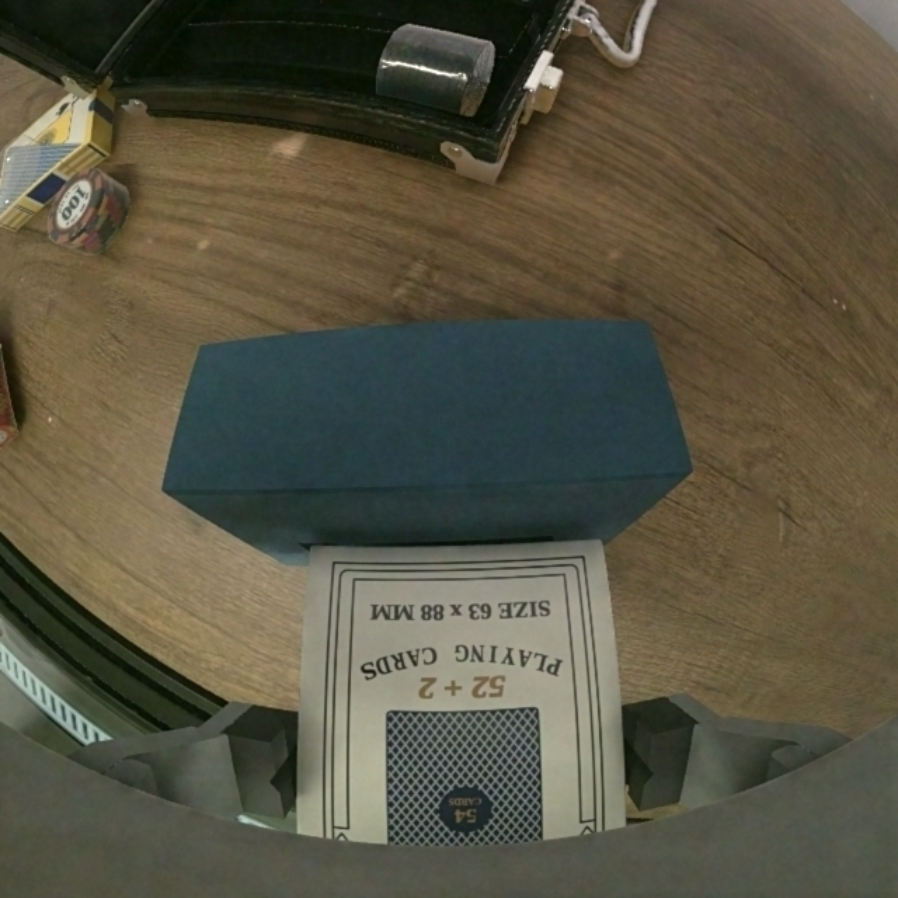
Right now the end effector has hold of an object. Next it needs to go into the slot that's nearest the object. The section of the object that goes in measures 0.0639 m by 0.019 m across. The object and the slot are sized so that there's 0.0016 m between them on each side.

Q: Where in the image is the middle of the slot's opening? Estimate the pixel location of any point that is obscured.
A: (435, 551)
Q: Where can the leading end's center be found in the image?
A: (456, 557)
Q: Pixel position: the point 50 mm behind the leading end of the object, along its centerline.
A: (461, 778)
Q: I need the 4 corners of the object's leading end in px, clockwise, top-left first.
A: (309, 543), (602, 537), (580, 563), (331, 568)
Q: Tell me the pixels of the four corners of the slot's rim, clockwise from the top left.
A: (297, 543), (572, 534), (554, 553), (323, 561)
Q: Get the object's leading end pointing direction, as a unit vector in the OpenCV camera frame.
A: [-0.01, -0.85, 0.53]
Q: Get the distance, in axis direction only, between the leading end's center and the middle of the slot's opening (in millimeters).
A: 4 mm
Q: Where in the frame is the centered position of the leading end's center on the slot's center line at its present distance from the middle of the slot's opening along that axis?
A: (436, 567)
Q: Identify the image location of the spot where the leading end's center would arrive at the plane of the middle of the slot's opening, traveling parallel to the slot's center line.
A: (456, 539)
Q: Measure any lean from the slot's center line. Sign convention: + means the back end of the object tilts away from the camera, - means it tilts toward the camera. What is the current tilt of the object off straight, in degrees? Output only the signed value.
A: -6
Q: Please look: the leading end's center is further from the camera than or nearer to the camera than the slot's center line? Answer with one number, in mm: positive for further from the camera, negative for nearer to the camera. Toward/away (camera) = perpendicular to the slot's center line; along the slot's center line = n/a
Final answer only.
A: -12
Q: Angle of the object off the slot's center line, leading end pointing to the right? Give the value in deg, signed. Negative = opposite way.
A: 1
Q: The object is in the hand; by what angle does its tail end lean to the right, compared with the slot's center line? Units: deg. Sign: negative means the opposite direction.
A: -1
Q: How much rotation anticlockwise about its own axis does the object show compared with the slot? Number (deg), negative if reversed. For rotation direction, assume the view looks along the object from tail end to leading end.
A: -1
